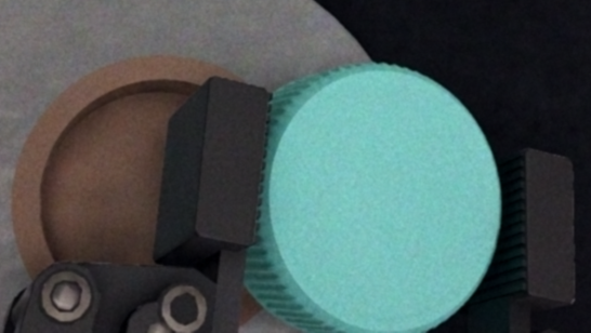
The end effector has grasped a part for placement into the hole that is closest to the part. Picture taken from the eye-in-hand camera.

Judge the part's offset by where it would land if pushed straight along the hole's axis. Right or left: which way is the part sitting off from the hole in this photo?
right
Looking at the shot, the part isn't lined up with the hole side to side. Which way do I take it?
Left
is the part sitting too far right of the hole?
yes
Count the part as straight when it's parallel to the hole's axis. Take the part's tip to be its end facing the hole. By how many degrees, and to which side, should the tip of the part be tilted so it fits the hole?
9° to the right
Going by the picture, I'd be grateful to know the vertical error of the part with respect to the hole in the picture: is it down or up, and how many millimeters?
Down, 2 mm
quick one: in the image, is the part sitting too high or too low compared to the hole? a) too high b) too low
b
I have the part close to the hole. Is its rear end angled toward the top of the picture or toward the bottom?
Bottom
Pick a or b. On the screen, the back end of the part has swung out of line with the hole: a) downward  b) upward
a
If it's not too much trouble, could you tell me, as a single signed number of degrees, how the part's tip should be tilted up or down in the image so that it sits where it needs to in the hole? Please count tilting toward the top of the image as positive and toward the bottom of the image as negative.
-5°
